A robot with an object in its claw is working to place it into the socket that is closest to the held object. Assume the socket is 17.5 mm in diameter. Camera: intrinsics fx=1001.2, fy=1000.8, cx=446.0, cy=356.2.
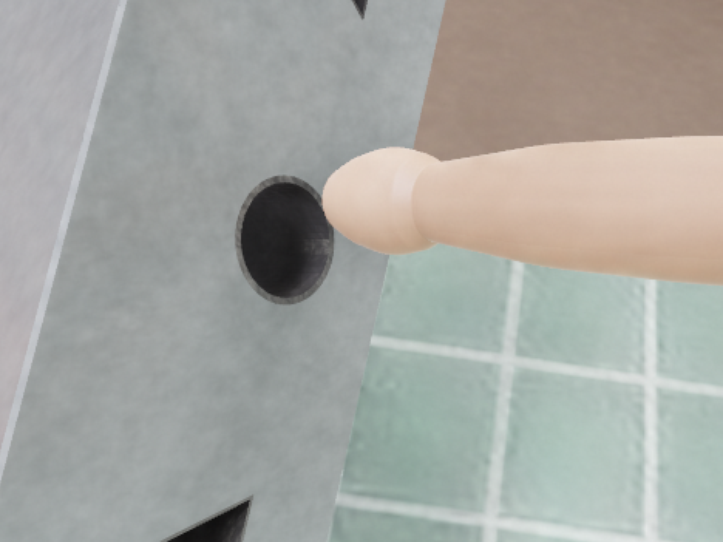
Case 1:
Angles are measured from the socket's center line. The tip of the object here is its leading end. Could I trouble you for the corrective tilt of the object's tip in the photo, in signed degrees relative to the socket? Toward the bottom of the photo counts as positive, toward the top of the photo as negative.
+3°
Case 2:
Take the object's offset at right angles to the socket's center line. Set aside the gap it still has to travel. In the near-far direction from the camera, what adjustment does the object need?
Move it farther from the camera.
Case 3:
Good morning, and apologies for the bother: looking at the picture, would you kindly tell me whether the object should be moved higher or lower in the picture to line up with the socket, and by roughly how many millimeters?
Lower, by 6 mm
